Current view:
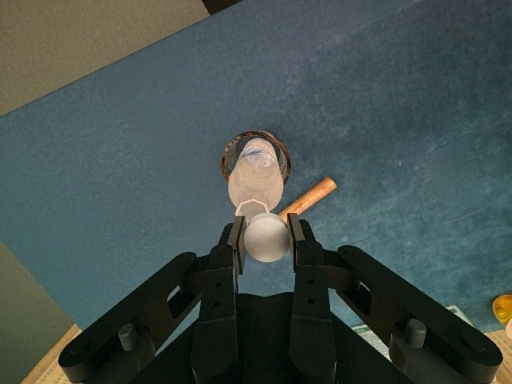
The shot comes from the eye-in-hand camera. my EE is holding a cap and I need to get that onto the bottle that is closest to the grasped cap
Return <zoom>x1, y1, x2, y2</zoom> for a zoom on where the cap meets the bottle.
<zoom>230, 160, 330, 260</zoom>
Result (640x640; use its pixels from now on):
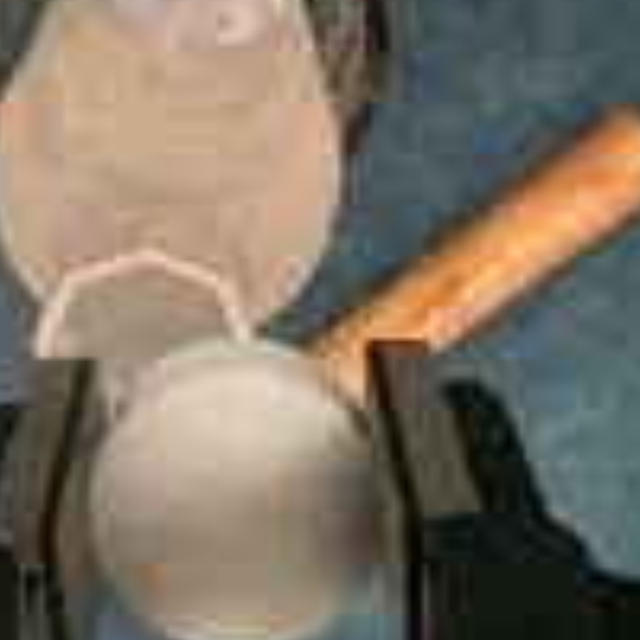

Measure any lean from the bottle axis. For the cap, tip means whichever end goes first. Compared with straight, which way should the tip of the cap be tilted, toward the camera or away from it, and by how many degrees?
Toward the camera, 15°

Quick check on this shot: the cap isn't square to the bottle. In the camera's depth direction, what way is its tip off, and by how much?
Away from the camera, 15°

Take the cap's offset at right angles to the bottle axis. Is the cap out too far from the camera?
Yes

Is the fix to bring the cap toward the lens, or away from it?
Toward the lens, 11 mm.

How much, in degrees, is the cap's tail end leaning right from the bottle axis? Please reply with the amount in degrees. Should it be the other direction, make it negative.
-2

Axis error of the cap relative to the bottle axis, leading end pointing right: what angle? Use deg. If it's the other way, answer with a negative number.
2
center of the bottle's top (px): [145, 350]
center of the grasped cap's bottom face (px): [237, 472]
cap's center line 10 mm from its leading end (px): [236, 501]
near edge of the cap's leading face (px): [244, 337]
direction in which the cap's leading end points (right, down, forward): [0.06, -0.11, 0.99]
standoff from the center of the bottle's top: 6 mm
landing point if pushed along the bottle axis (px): [237, 442]
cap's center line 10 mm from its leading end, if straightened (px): [239, 523]
